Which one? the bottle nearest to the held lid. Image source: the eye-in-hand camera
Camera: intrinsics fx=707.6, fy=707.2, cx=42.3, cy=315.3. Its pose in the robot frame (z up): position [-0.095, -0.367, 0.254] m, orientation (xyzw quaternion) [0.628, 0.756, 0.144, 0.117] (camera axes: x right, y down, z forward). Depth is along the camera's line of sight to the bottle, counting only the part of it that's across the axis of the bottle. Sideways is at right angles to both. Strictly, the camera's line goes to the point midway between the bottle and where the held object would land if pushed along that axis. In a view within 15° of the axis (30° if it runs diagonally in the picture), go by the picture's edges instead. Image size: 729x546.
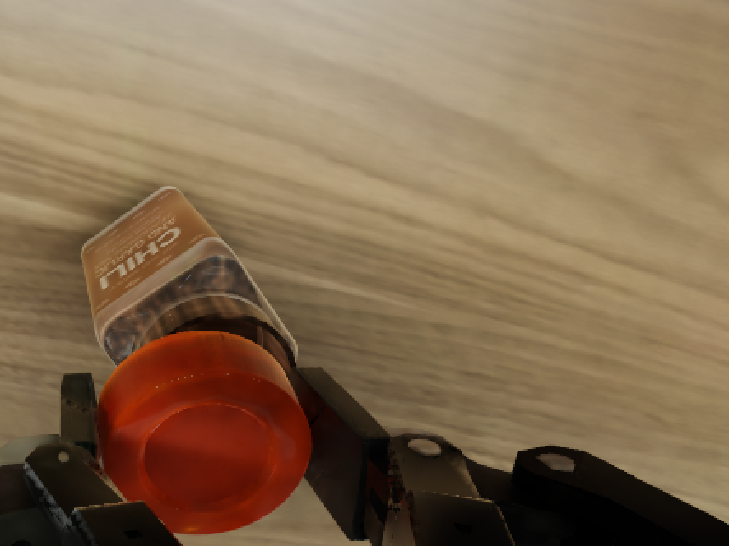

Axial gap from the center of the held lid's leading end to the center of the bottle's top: 8.3 mm

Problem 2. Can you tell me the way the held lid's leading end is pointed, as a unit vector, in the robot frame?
[-0.11, 0.00, -0.99]

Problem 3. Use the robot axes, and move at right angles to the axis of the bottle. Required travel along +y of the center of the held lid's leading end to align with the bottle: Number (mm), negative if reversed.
6.8

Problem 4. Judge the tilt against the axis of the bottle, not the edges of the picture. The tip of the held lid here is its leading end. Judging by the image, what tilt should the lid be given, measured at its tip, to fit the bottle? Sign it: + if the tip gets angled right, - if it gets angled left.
-4°

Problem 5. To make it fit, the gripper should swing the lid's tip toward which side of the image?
Left
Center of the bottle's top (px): [218, 385]
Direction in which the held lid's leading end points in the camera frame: [0.01, -0.46, 0.89]
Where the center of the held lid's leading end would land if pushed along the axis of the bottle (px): [186, 397]

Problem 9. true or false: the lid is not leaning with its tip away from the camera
true
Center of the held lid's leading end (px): [193, 414]
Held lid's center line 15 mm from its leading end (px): [206, 456]
